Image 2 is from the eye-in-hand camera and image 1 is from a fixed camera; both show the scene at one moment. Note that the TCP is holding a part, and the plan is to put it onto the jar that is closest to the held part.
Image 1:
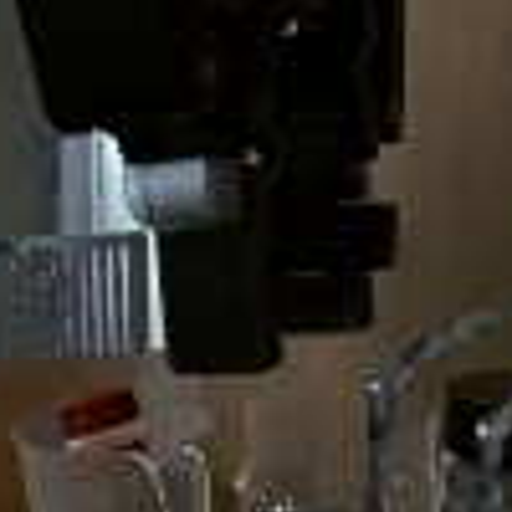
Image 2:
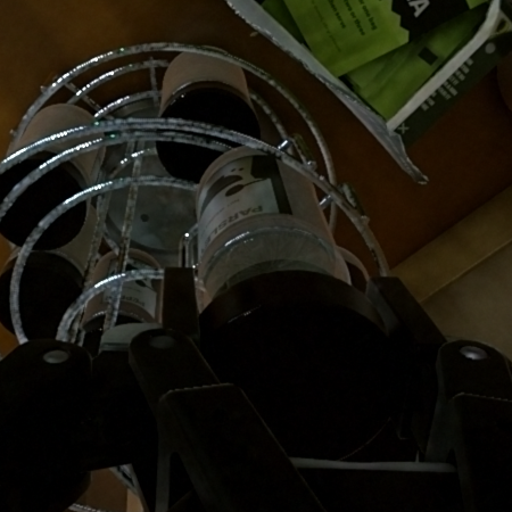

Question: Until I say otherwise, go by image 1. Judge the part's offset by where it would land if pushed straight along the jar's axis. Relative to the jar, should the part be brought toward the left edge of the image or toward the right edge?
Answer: It should be brought toward the right edge.

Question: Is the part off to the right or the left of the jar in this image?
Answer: The left

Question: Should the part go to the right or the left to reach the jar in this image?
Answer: The right

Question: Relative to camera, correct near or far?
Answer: Near

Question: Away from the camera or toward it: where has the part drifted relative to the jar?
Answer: Away from it
